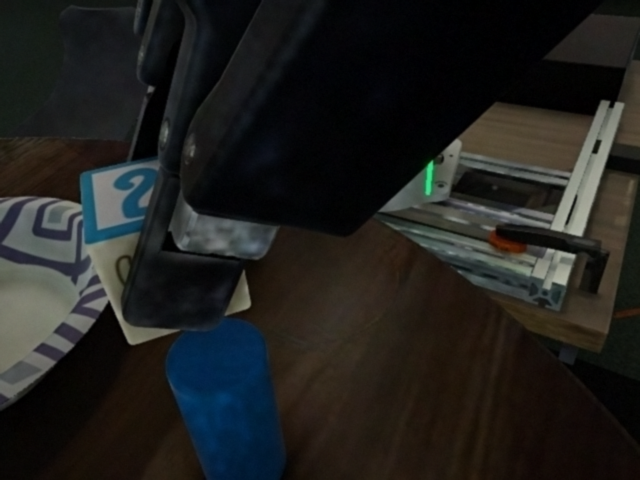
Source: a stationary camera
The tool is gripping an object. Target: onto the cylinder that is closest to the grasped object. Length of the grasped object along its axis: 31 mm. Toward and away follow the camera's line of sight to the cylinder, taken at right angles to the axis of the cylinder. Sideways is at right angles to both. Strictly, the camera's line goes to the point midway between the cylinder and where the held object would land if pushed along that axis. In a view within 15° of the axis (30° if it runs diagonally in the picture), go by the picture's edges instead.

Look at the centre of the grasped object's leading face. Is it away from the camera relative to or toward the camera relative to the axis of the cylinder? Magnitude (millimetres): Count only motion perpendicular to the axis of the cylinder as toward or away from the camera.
away, 2 mm
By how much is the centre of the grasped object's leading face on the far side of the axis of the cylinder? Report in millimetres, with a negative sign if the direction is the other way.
2
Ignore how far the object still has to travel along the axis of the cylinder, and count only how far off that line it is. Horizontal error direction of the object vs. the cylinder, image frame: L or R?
L
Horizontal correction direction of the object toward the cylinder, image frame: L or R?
R
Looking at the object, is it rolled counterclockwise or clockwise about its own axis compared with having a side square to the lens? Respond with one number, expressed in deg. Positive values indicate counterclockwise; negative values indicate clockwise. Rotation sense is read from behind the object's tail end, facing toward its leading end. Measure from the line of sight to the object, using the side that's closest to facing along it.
-1
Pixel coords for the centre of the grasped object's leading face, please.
(181, 288)
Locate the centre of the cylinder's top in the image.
(215, 353)
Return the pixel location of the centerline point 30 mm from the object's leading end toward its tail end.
(150, 191)
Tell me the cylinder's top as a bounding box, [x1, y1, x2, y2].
[165, 316, 265, 396]
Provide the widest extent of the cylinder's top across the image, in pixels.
104 px
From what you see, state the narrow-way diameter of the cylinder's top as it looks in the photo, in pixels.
77 px
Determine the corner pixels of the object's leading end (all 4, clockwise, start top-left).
(118, 269), (223, 238), (253, 309), (130, 349)
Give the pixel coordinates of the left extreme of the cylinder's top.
(164, 370)
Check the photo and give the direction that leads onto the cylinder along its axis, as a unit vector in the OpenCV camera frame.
[0.06, 0.78, 0.62]
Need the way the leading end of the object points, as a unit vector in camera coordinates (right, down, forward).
[0.07, 0.78, 0.63]
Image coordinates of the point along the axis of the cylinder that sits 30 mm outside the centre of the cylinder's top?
(194, 276)
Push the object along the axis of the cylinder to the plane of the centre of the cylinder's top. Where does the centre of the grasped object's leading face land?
(201, 352)
